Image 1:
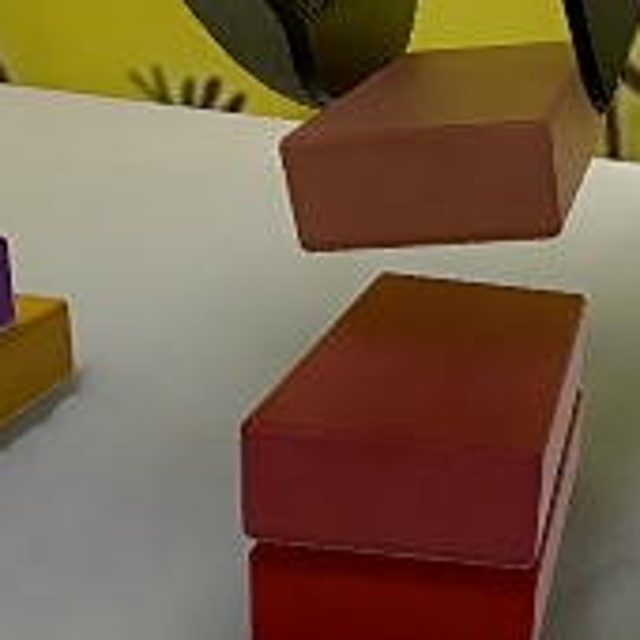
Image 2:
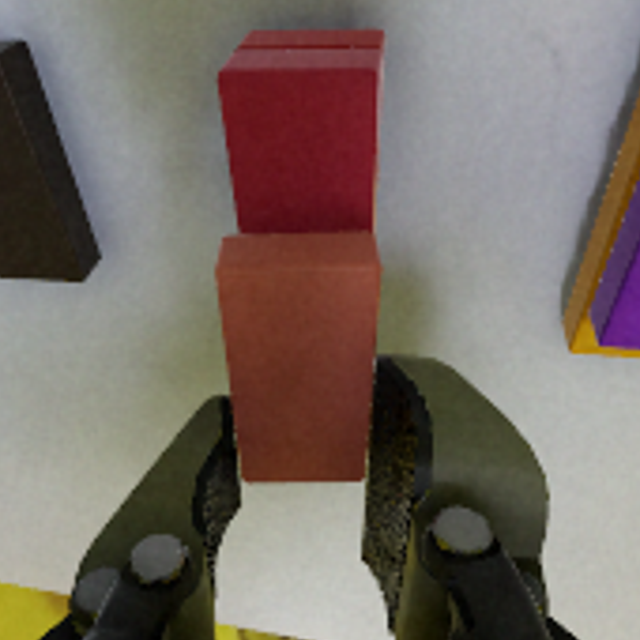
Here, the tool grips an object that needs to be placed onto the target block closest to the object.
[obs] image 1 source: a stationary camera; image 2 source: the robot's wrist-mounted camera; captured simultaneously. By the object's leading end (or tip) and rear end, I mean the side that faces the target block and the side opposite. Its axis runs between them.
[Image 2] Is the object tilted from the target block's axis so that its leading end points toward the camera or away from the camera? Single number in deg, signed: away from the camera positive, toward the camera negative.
+7
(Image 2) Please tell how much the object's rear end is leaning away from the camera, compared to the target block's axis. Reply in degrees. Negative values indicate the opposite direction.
-7
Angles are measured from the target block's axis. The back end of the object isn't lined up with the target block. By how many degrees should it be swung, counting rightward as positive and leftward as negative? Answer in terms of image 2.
-9°
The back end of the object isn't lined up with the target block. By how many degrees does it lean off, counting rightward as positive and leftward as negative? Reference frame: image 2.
+9°
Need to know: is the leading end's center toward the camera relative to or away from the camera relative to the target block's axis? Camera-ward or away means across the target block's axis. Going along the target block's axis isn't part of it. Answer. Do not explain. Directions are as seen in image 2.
away
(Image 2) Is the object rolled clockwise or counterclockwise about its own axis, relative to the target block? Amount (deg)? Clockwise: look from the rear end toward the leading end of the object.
2° clockwise
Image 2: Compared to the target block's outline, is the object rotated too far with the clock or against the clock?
with
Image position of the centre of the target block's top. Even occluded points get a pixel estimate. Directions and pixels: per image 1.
[445, 344]
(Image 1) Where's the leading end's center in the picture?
[477, 180]
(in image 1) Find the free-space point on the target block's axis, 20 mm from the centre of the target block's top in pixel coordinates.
[452, 172]
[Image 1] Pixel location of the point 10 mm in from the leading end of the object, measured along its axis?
[466, 102]
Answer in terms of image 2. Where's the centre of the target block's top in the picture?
[302, 221]
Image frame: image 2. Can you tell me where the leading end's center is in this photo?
[300, 353]
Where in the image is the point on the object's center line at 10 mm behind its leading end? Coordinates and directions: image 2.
[300, 384]
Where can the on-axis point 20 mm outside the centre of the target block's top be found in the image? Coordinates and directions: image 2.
[285, 278]
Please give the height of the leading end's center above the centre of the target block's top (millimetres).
14.7
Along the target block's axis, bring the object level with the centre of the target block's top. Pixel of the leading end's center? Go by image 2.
[310, 311]
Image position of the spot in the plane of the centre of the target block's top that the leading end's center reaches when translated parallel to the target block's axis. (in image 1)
[471, 290]
